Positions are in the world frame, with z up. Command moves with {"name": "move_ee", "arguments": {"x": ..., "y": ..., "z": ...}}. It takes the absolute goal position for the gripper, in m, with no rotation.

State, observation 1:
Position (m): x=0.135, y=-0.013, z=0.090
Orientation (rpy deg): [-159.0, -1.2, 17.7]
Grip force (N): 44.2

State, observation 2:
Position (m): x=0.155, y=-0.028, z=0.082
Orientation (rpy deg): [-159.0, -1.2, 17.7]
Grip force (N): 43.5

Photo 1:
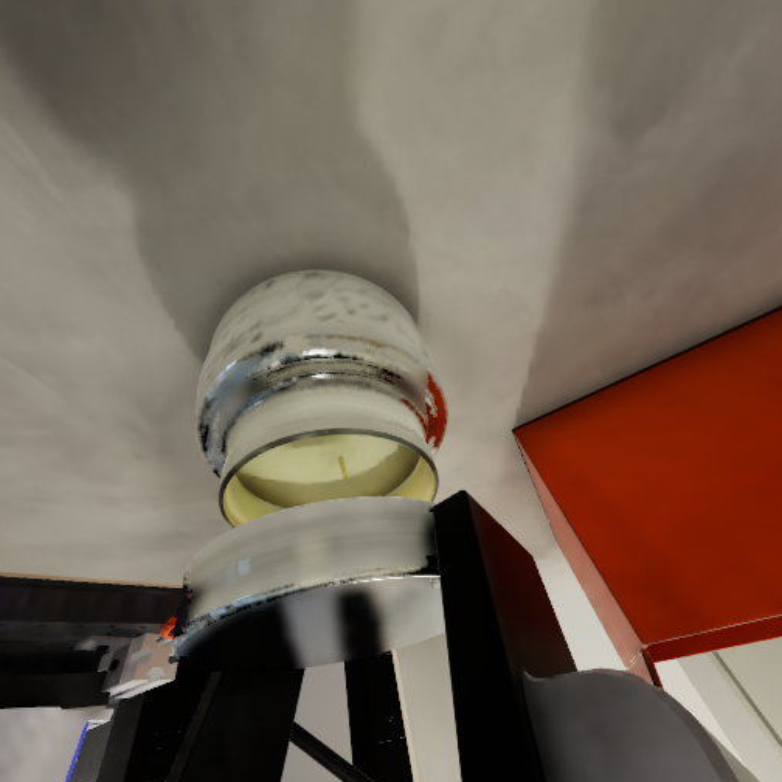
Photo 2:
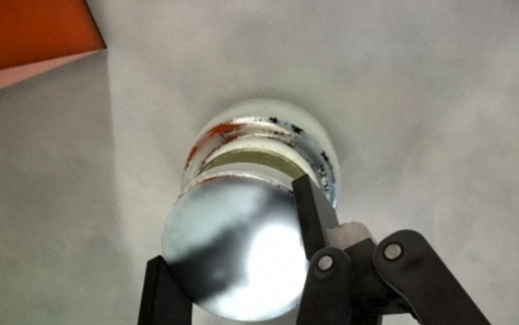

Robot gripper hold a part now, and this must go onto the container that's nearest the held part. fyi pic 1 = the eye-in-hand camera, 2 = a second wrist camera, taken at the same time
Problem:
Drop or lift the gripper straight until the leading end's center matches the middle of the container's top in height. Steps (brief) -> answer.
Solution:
Now at x=0.155, y=-0.028, z=0.082
Move by x=0.000, y=0.000, z=-0.019
x: 0.155 + 0.000 = 0.155
y: -0.028 + 0.000 = -0.028
z: 0.082 - 0.019 = 0.063
Answer: {"name": "move_ee", "arguments": {"x": 0.155, "y": -0.028, "z": 0.063}}
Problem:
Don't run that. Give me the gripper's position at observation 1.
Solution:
x=0.135, y=-0.013, z=0.090
